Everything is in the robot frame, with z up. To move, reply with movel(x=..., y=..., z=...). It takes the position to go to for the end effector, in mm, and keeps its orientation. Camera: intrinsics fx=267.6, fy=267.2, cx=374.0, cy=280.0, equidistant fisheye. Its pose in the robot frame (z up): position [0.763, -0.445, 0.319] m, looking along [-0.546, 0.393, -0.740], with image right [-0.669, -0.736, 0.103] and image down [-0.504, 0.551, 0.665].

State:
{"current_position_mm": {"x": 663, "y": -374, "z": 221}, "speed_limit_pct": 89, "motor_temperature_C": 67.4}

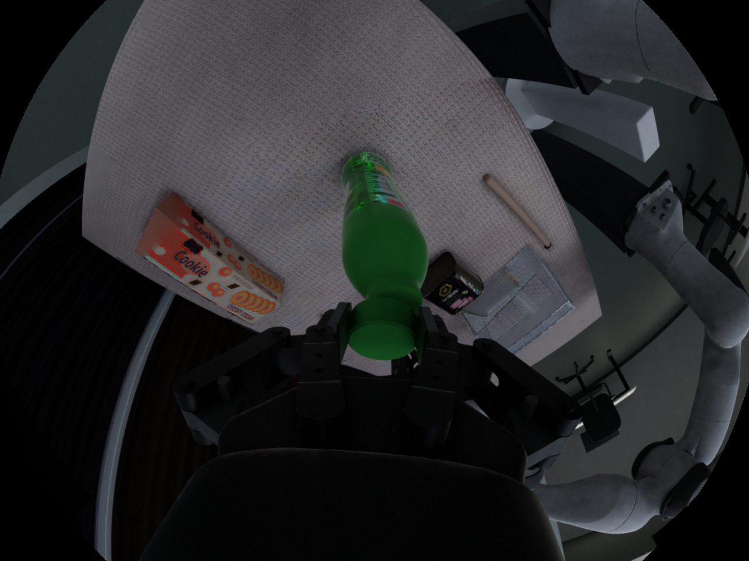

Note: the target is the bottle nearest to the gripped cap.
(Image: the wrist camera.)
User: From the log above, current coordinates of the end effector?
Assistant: {"x": 663, "y": -374, "z": 221}
